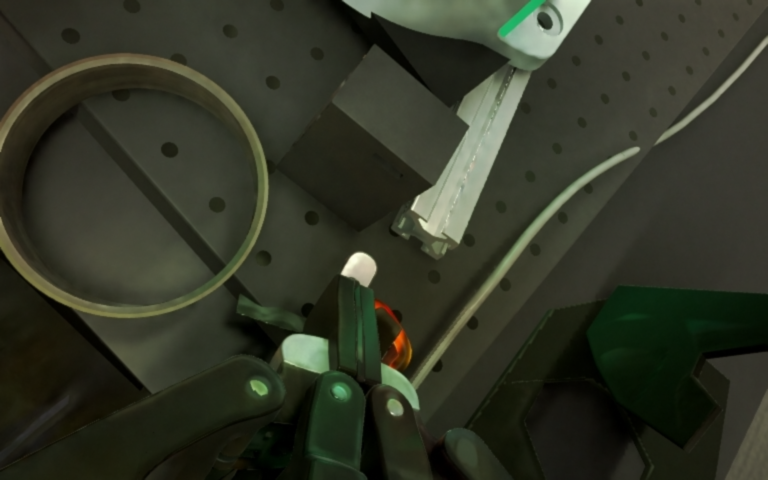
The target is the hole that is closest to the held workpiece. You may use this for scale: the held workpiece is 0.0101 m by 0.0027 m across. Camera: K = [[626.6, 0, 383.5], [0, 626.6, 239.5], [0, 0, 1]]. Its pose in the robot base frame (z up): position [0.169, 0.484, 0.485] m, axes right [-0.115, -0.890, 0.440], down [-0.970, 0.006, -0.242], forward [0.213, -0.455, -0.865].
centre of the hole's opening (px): (386, 166)
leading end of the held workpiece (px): (367, 254)
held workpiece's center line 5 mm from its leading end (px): (360, 268)
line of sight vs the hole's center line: 57 deg
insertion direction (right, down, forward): [0.46, -0.76, 0.45]
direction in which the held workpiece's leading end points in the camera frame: [0.47, -0.83, 0.30]
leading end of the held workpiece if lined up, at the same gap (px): (340, 238)
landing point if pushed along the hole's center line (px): (412, 182)
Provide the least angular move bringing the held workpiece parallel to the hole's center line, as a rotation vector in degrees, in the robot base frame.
[5, 7, -4]
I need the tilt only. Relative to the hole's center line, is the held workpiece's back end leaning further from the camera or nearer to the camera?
further
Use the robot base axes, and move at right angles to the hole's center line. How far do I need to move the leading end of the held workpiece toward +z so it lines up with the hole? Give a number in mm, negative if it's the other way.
-2.5
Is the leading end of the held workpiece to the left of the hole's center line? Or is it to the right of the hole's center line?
right
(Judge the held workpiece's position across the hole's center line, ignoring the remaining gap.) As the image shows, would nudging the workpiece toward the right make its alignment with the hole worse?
Yes
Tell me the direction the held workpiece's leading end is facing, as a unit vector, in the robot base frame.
[0.82, -0.56, 0.15]
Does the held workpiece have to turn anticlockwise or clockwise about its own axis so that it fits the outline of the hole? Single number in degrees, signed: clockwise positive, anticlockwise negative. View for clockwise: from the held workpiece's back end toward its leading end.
5
